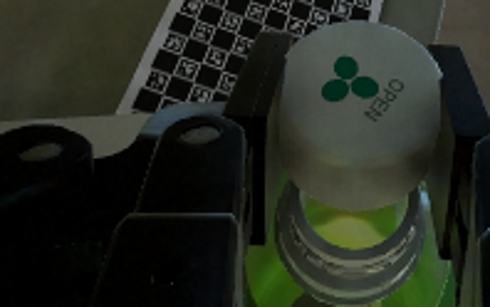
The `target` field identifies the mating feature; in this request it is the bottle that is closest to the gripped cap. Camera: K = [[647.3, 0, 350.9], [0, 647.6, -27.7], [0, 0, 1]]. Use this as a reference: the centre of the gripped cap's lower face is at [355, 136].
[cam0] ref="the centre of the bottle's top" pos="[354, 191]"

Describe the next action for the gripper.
Swing the gripped cap's top 6° to the near side, pivoting on its bottom. Move the gripped cap 1 mm right and 8 mm to the near side. Then guide it straight on.
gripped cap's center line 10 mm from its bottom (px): [358, 108]
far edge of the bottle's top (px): [363, 129]
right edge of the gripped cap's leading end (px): [434, 147]
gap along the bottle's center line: 6 mm
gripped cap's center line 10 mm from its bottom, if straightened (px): [358, 113]
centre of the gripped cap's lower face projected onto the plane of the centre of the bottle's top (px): [354, 148]
